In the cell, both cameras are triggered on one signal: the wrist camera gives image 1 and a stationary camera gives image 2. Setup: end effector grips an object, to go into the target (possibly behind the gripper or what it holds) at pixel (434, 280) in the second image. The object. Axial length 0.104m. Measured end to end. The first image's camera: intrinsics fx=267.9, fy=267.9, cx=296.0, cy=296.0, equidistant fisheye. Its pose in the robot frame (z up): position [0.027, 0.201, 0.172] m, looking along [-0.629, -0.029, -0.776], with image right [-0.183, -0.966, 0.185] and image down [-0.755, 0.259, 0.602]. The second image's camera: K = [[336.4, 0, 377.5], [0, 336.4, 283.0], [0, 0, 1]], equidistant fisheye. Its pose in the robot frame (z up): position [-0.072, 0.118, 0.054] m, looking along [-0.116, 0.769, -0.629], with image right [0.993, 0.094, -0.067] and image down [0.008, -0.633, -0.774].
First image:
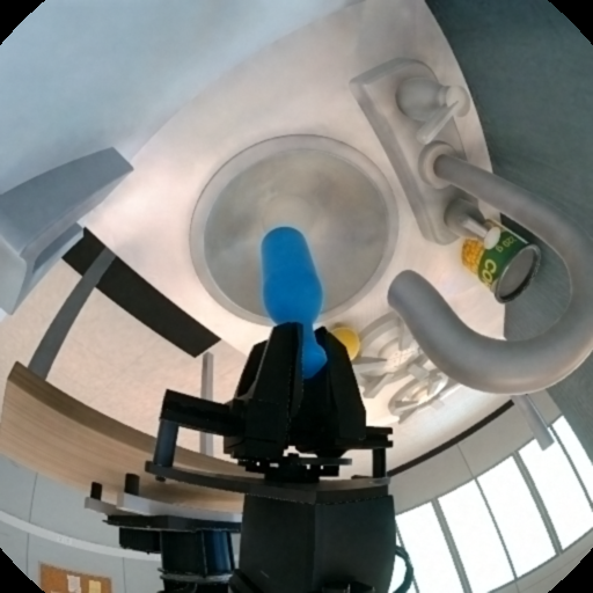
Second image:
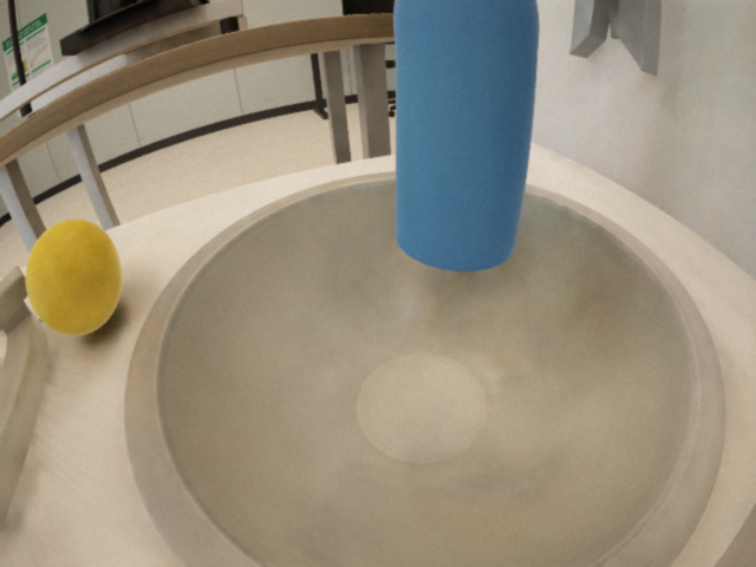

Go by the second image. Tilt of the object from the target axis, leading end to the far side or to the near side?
near side
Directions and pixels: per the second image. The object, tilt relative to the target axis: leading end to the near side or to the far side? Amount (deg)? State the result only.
near side, 4°
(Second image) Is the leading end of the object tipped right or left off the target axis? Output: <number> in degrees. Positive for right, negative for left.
-2
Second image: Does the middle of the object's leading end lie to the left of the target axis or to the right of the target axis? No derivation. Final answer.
right
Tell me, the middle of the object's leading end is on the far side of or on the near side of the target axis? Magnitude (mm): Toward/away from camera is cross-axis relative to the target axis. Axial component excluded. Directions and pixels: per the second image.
far side, 13.0 mm
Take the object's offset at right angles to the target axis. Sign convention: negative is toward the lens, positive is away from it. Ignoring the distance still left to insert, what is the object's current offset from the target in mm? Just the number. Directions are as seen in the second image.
13.0
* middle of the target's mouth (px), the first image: (301, 247)
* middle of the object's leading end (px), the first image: (283, 247)
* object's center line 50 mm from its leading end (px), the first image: (291, 287)
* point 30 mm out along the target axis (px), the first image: (311, 269)
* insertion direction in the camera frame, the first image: [-0.18, -0.60, 0.78]
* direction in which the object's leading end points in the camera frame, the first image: [-0.12, -0.59, 0.80]
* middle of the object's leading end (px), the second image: (455, 240)
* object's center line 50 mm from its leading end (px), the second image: (466, 45)
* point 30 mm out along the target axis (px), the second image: (438, 162)
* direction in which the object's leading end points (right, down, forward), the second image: [0.03, 0.81, 0.59]
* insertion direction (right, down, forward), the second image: [0.07, 0.77, 0.63]
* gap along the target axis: 3.8 mm
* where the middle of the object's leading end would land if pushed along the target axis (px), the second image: (454, 252)
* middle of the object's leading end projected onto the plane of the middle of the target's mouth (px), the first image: (283, 245)
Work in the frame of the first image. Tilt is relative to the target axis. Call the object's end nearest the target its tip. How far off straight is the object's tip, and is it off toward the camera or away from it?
2°, away from the camera
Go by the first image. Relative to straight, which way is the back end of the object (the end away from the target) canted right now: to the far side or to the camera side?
Camera side
